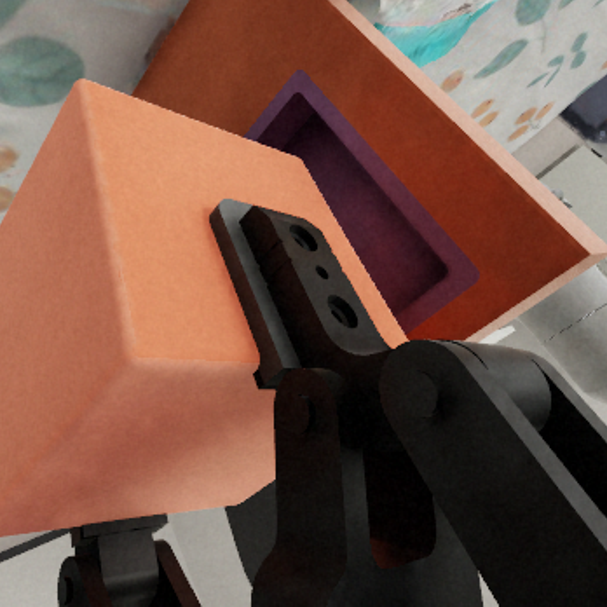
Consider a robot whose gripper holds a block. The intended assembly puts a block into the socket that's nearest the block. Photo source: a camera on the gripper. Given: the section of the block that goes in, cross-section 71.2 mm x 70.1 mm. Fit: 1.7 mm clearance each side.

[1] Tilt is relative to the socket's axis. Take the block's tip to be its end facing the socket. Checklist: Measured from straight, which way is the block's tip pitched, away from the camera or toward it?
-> The tip is pitched 7° toward the camera.
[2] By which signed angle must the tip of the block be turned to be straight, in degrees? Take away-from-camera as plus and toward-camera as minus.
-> +7°
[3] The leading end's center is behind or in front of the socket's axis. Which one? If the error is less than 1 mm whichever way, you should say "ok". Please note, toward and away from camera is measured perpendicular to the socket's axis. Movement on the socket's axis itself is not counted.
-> in front
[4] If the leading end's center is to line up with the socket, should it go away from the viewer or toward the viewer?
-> away
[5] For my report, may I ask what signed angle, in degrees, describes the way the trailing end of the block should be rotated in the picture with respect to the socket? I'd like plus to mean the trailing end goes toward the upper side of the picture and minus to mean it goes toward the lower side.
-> -11°
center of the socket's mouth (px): (285, 249)
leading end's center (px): (272, 324)
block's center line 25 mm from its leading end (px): (202, 316)
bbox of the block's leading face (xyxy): [181, 157, 432, 505]
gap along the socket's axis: 18 mm
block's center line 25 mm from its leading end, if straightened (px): (210, 335)
